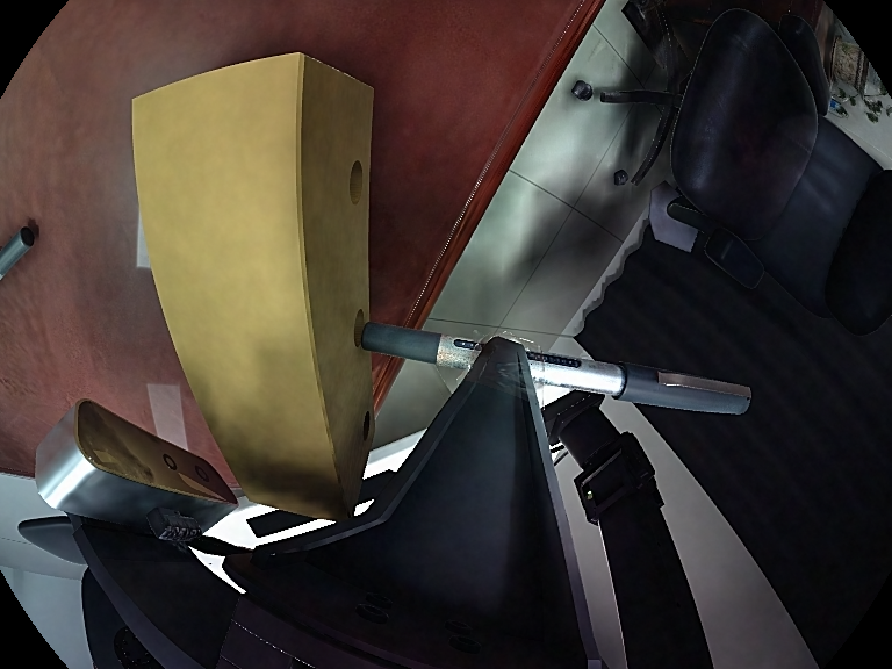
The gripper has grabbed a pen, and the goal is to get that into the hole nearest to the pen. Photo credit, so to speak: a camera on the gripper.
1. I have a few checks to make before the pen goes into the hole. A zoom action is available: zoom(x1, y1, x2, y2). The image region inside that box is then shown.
zoom(350, 280, 470, 400)
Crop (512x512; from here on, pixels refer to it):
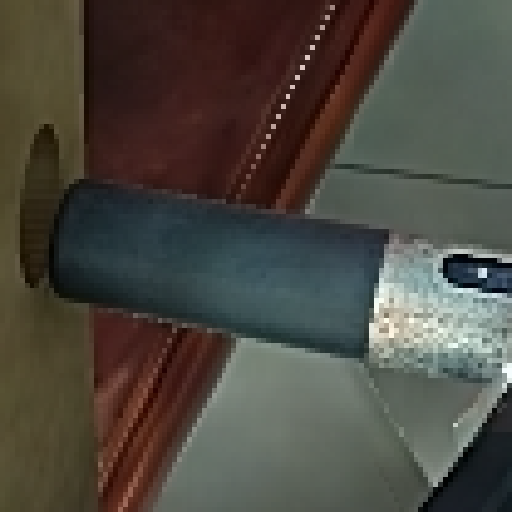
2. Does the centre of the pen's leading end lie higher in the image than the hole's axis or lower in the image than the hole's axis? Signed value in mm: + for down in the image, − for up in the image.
1.9
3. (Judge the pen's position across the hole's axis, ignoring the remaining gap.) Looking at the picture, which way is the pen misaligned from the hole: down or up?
Down
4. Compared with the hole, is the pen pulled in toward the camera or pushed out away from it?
Pushed out
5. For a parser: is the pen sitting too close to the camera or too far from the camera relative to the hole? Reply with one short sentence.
It is too far from the camera.
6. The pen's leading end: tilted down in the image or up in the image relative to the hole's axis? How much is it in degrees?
Up, 5°
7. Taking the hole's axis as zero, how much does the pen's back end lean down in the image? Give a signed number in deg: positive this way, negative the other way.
5
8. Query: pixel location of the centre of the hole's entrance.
[40, 206]
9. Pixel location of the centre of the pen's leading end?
[64, 237]
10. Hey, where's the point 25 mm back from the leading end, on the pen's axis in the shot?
[418, 303]
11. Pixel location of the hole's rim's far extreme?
[58, 209]
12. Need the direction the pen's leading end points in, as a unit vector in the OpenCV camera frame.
[-0.98, -0.18, 0.04]
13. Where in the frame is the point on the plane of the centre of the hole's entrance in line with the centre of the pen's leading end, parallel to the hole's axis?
[49, 235]
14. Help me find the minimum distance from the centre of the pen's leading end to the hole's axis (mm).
4.0 mm
